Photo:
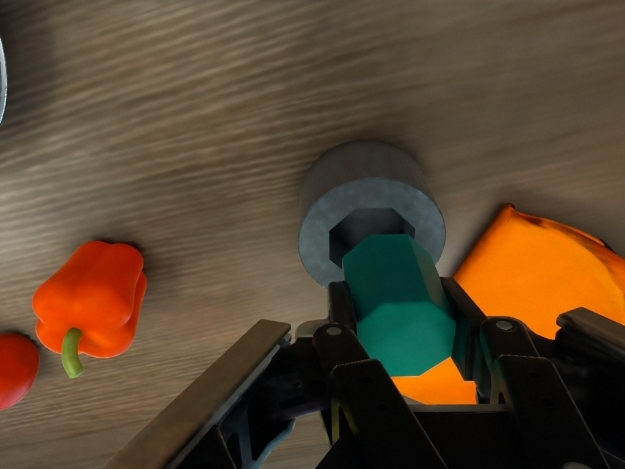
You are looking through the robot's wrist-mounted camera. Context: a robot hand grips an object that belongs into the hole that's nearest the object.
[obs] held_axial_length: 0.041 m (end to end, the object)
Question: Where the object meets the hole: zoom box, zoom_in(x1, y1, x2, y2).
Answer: zoom_in(250, 150, 490, 390)
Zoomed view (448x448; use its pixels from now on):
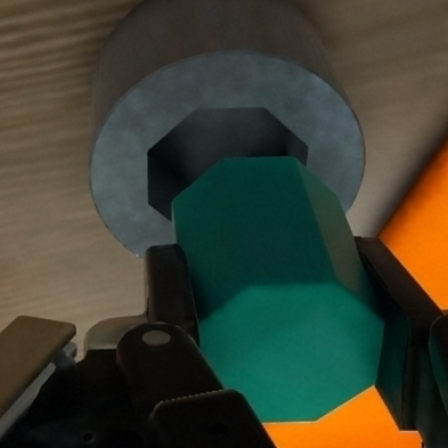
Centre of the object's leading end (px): (252, 223)
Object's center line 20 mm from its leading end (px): (266, 283)

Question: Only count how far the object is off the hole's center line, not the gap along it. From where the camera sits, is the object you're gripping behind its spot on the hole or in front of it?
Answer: Behind

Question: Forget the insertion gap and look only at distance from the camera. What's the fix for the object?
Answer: Move it toward the camera.
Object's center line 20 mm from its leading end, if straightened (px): (265, 284)
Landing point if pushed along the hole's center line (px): (244, 188)
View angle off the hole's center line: 36°

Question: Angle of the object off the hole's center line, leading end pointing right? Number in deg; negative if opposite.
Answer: -1

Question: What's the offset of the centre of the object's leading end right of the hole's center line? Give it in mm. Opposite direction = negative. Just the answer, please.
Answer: 3.6
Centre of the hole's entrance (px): (226, 176)
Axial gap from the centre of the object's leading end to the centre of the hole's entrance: 13.7 mm
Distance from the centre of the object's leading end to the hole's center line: 5.8 mm
